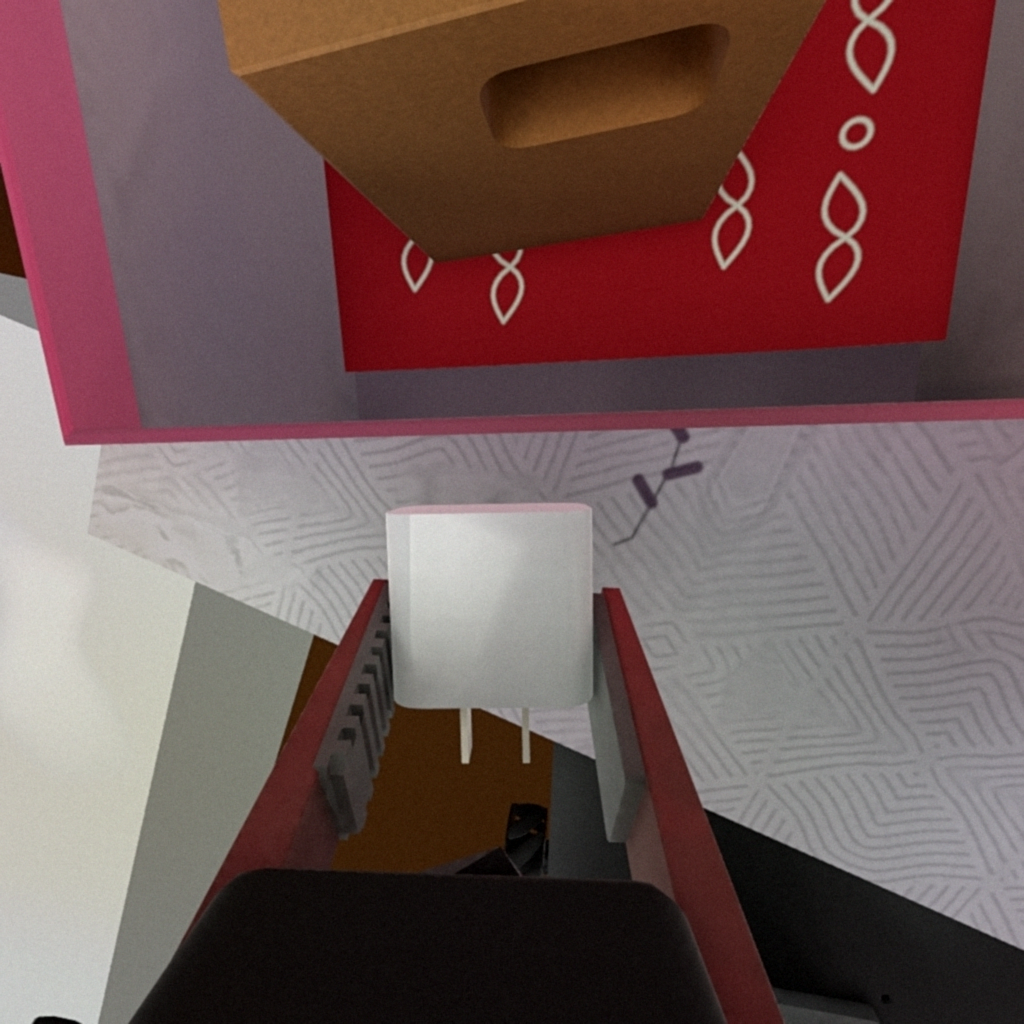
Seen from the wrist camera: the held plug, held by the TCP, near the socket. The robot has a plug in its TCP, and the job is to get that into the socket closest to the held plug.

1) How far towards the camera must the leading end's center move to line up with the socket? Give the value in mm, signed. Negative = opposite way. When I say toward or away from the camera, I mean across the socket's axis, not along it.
-4

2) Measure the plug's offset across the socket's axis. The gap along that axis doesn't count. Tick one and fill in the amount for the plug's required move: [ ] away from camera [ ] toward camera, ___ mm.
Away from camera, 4 mm

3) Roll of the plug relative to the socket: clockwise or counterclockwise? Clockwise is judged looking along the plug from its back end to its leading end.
Clockwise

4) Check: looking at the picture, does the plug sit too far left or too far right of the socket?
Too far left

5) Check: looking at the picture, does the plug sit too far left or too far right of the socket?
Too far left

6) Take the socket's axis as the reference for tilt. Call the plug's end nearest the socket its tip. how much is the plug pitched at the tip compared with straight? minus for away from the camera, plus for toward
-6°

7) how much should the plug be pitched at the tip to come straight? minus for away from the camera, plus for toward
+6°

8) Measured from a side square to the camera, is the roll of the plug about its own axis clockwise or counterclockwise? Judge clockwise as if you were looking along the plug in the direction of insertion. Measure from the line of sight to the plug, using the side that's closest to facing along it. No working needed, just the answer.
Counterclockwise

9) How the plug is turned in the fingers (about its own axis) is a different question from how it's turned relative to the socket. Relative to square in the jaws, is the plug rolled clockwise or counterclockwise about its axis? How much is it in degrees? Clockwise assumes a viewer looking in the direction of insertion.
1° counterclockwise
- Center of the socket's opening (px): (598, 95)
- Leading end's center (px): (490, 508)
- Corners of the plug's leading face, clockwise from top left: (376, 515), (406, 505), (581, 502), (597, 511)
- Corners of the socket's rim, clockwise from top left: (470, 78), (741, 13), (705, 110), (498, 153)
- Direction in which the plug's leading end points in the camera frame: [-0.02, -1.00, -0.09]
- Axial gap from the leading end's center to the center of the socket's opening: 71 mm
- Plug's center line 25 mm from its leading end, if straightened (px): (502, 623)
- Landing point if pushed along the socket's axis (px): (447, 105)
